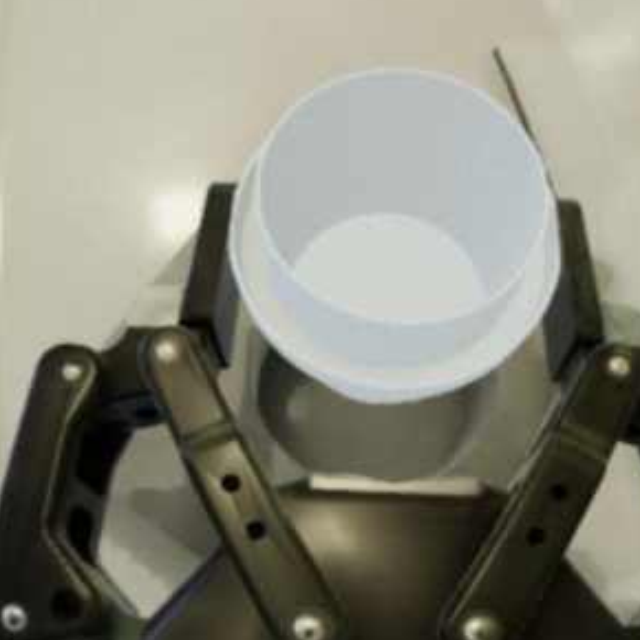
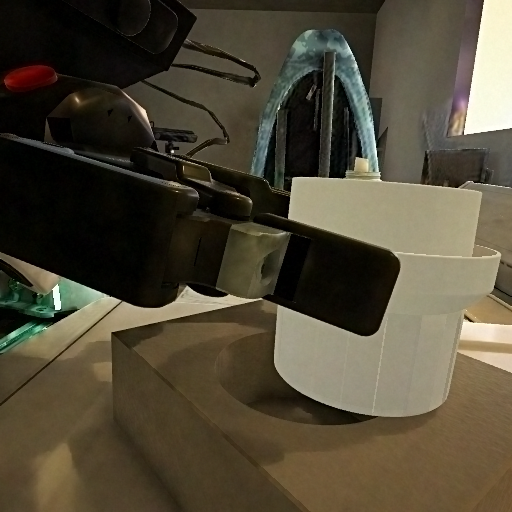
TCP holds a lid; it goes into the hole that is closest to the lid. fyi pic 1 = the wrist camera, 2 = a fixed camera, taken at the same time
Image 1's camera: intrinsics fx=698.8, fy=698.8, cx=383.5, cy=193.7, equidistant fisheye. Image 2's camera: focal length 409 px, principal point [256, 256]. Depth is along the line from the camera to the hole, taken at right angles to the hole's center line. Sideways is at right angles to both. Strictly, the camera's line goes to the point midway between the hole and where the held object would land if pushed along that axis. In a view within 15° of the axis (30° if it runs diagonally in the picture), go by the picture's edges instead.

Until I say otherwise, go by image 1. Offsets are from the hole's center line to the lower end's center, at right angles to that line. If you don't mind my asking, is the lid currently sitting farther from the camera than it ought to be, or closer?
farther
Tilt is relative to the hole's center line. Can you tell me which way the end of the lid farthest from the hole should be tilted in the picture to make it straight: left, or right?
Right
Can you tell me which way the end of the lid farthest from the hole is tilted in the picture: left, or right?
Left
